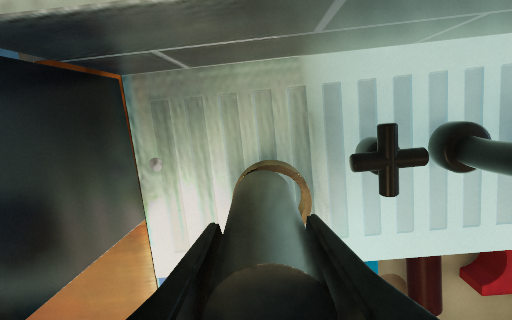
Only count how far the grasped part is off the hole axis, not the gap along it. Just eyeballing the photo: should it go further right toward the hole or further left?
It should go further right.
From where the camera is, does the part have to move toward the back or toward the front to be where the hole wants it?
back
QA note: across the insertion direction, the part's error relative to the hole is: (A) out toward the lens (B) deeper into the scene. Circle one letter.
A
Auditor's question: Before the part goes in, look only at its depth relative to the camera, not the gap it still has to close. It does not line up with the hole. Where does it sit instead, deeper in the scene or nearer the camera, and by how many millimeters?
Nearer the camera, 3.7 mm
